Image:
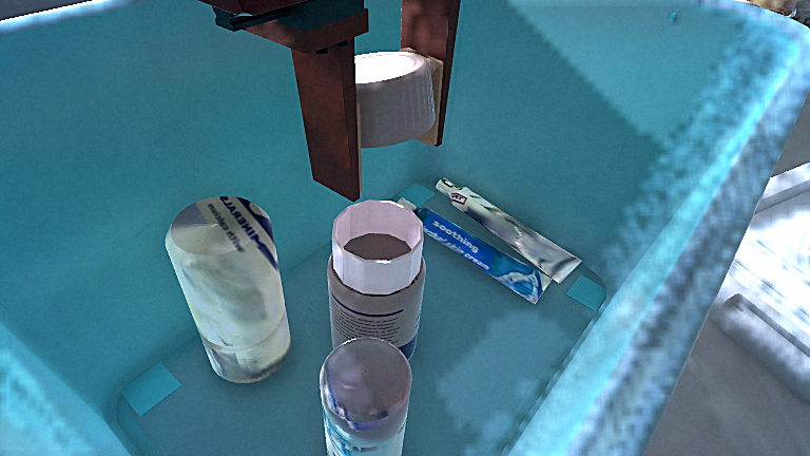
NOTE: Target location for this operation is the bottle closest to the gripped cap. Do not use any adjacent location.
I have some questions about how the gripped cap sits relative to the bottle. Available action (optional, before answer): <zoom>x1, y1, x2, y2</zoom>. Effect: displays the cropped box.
<zoom>210, 10, 530, 330</zoom>
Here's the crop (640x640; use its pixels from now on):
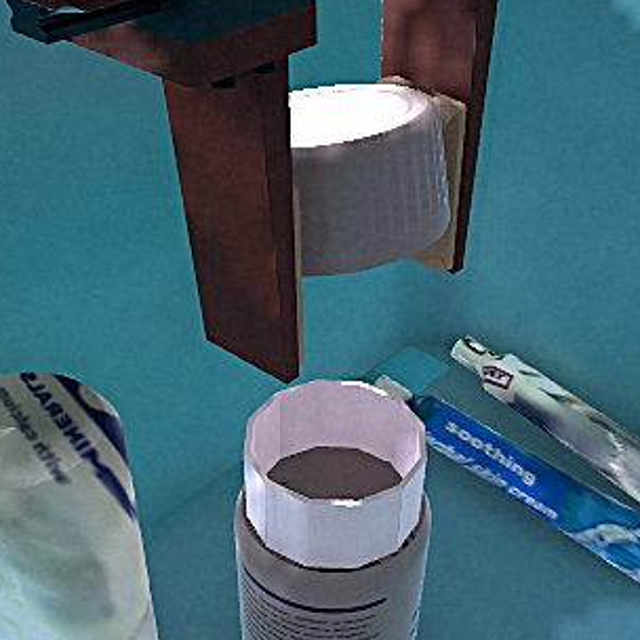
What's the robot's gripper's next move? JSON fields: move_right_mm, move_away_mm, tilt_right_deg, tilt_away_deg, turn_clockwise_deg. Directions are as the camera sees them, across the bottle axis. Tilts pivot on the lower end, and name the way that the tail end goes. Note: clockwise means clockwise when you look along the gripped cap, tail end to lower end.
{"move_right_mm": 1.0, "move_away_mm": -22.3, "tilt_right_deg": 10, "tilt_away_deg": -10, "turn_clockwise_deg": 0}
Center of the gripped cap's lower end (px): (338, 230)
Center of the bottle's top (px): (336, 439)
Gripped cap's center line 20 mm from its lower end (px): (324, 134)
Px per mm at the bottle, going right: 4.6
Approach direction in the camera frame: [-0.06, 0.73, 0.68]
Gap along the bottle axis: 39.0 mm
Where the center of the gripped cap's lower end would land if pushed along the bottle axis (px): (334, 373)
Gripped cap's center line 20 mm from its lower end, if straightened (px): (341, 140)
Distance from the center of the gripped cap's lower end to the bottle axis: 22.4 mm
